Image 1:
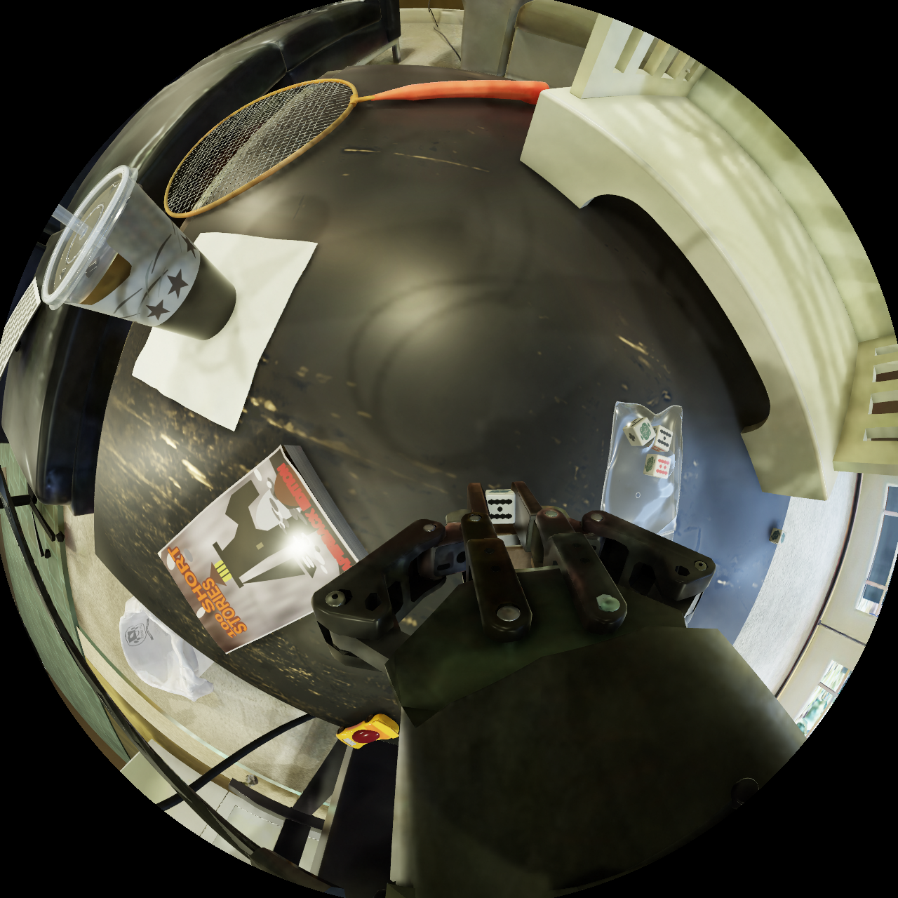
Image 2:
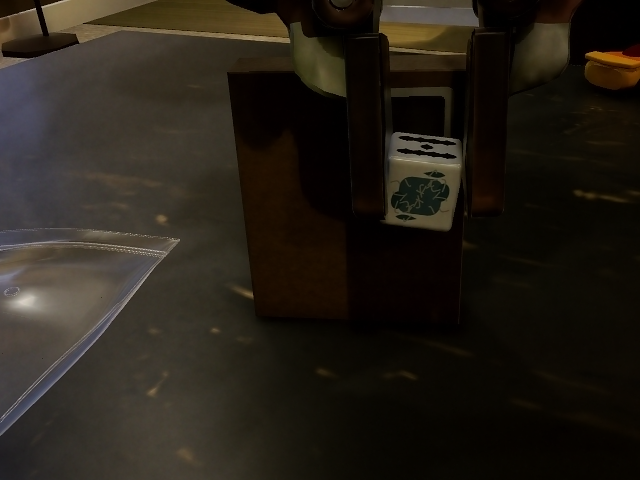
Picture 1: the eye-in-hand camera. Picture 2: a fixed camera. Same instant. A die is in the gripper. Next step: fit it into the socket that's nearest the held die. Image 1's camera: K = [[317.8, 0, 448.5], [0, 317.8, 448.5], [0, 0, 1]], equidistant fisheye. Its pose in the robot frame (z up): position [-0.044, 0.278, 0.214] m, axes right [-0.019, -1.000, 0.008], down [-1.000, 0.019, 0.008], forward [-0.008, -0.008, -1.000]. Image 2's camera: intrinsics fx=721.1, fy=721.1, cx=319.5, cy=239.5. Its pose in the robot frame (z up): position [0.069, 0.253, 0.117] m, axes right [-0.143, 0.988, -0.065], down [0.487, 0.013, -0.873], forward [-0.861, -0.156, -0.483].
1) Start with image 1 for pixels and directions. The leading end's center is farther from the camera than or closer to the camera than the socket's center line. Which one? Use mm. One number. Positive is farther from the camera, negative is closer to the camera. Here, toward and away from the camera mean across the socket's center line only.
3.5
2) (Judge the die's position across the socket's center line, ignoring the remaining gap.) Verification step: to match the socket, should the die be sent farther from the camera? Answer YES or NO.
NO
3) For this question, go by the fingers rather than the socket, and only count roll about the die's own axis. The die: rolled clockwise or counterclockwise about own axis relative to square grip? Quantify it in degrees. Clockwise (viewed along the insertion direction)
10° clockwise
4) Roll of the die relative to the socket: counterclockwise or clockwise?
clockwise
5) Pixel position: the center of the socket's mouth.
(508, 540)
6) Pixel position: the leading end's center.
(499, 520)
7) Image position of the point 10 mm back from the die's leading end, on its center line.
(499, 502)
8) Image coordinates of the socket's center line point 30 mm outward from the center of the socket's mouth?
(508, 483)
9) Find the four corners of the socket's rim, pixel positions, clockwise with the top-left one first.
(489, 536), (520, 534), (528, 544), (493, 546)
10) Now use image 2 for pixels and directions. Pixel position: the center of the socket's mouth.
(406, 133)
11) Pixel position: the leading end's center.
(421, 166)
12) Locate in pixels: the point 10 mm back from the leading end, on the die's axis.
(420, 185)
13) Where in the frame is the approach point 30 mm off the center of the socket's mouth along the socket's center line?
(400, 187)
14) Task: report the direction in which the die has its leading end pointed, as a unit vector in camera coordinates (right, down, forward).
[0.14, -0.48, 0.86]
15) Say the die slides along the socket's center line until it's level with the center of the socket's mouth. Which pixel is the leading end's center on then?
(422, 150)
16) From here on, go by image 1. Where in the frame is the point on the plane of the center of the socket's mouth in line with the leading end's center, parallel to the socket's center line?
(499, 538)
